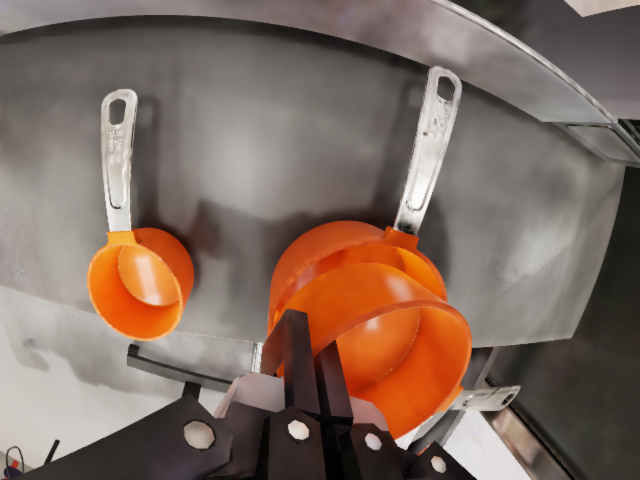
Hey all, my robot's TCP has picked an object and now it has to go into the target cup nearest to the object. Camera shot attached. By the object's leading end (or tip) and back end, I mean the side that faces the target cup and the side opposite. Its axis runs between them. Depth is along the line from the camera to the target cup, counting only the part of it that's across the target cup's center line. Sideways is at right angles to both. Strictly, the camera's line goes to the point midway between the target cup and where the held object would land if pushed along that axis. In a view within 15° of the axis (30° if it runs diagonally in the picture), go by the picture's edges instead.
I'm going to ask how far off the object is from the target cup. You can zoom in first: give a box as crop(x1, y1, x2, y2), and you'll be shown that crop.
crop(180, 110, 550, 480)
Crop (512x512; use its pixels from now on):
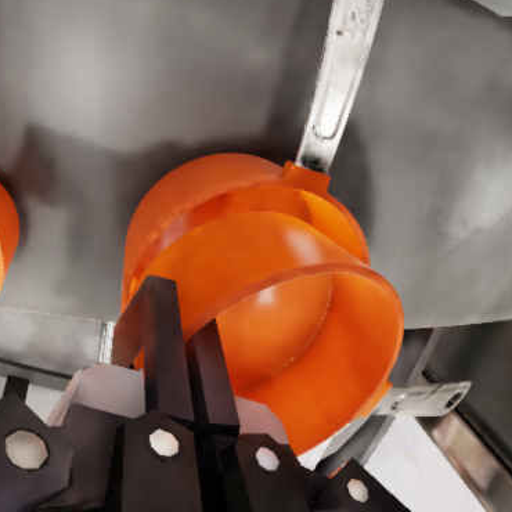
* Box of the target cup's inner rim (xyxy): [127, 186, 364, 396]
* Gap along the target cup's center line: 9.5 mm
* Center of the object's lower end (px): (237, 315)

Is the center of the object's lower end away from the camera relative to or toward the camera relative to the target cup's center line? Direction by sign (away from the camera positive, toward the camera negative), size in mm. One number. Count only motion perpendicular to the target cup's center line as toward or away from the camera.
-7.5
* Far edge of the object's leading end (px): (268, 376)

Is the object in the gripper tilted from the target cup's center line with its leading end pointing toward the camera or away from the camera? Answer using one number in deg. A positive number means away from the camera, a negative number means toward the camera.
-5
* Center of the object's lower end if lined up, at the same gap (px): (264, 322)
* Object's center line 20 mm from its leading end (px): (263, 357)
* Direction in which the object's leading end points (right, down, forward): [-0.27, -0.32, 0.91]
